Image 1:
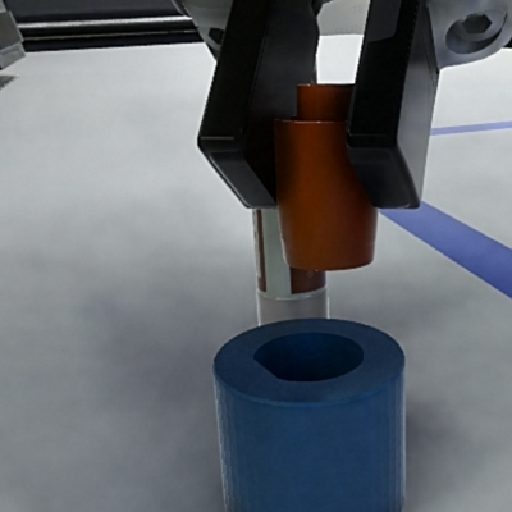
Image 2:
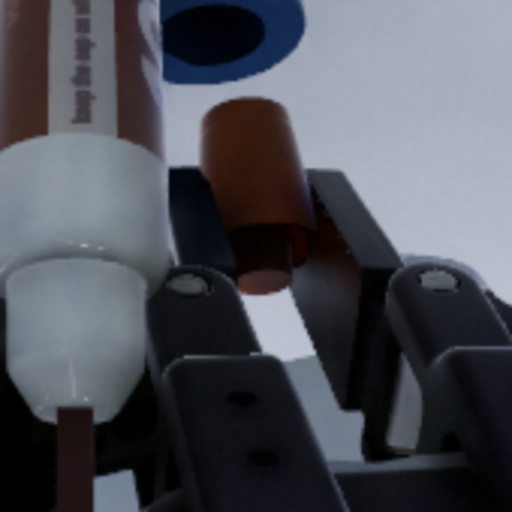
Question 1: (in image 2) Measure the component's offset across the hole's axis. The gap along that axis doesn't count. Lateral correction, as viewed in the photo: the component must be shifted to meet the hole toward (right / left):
Left

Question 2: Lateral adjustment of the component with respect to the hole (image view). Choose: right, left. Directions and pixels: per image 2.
Left

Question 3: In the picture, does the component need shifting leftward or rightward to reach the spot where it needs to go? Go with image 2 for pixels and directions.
It needs shifting leftward.

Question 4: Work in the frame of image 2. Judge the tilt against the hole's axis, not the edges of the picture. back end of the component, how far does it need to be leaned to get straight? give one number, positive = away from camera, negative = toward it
+4.8°

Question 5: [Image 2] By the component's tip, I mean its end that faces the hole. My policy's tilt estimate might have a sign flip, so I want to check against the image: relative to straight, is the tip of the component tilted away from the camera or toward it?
The tip is tilted away from the camera.

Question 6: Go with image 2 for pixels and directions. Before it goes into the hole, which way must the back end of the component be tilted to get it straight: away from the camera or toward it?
The back end must be tilted 4.8° away from the camera.
